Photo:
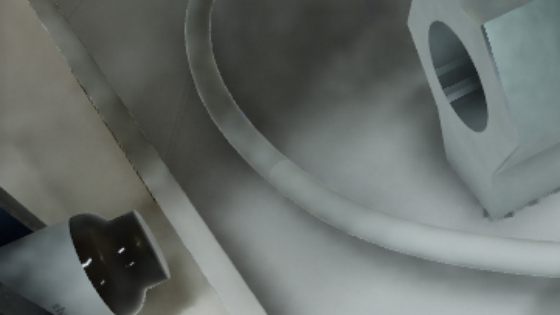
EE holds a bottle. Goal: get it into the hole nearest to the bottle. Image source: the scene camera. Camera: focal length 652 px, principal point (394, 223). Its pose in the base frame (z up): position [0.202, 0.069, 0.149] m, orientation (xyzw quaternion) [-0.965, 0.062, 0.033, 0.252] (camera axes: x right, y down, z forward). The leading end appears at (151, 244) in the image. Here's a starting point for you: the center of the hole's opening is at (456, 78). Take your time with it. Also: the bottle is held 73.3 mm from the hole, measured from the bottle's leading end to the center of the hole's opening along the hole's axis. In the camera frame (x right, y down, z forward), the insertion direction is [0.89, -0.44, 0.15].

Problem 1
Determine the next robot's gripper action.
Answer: Move the bottle 4.2 mm up in the image and 4.5 mm closer to the camera. Then push it straight in.

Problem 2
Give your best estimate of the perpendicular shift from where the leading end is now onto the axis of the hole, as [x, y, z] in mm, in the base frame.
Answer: [-0.3, 0.7, 6.1]

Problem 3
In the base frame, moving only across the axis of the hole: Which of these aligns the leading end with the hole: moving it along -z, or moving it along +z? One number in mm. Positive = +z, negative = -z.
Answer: 6.1

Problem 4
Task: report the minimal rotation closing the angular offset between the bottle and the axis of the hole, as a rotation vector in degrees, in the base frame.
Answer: [1, -1, 0]
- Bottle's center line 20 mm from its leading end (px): (57, 287)
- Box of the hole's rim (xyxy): [428, 20, 488, 132]
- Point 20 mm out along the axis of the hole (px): (374, 116)
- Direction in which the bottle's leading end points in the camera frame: [0.88, -0.43, 0.17]
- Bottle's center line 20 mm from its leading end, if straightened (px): (59, 288)
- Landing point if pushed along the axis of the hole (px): (458, 98)
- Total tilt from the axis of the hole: 2°
